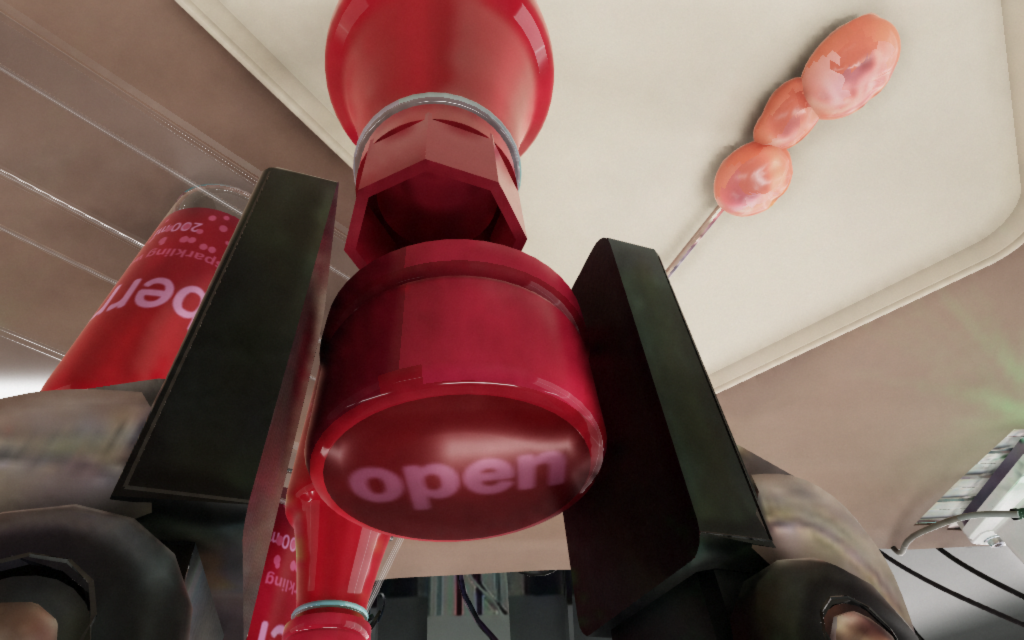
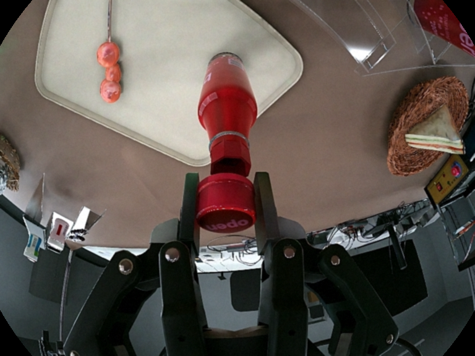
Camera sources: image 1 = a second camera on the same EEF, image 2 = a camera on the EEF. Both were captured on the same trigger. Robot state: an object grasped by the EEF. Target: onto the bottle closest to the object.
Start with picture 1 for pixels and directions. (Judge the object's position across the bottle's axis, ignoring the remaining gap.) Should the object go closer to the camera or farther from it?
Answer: Closer

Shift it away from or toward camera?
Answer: Toward

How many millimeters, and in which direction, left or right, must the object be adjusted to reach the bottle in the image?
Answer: 2.7 mm, left

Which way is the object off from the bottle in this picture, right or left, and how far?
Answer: Right, 2.7 mm
